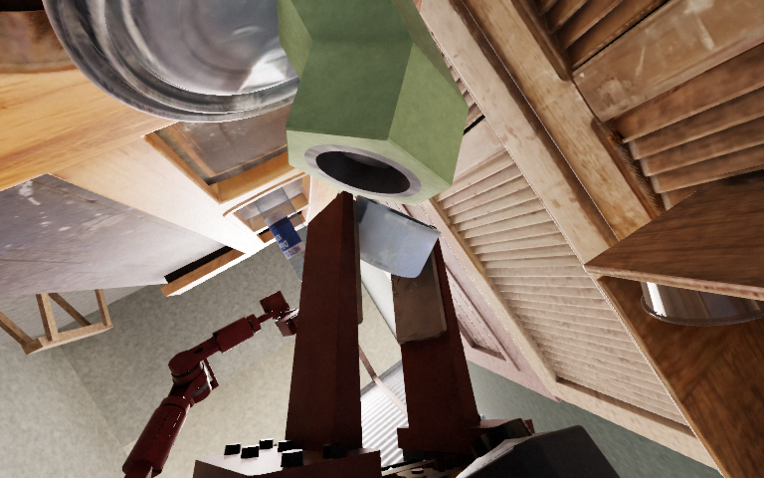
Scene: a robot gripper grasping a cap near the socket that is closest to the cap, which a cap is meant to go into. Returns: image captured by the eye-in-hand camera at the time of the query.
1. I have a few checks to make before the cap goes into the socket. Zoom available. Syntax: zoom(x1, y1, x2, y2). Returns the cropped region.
zoom(300, 30, 570, 300)
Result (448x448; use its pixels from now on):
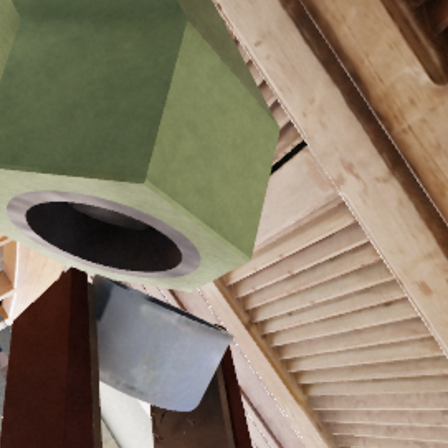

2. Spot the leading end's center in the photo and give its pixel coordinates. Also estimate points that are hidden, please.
(164, 304)

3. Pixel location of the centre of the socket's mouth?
(104, 241)

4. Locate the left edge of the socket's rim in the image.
(25, 220)

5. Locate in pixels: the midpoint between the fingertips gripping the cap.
(123, 328)

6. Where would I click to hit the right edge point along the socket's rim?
(181, 261)

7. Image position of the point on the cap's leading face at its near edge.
(165, 309)

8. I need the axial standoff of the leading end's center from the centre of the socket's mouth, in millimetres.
9.2

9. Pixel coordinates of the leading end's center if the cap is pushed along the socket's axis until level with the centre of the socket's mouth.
(175, 263)

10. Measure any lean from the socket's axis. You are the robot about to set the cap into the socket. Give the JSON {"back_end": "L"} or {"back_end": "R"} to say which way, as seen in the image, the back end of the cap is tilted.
{"back_end": "L"}

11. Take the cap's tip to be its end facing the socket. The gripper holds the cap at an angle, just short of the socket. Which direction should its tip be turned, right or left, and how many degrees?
Left, 9.2 degrees

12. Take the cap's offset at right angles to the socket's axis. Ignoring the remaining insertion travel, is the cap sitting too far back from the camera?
Yes.

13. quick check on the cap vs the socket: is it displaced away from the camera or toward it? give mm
away from the camera, 1.6 mm

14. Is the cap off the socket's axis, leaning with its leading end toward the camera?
yes

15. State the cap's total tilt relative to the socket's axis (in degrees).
19.8
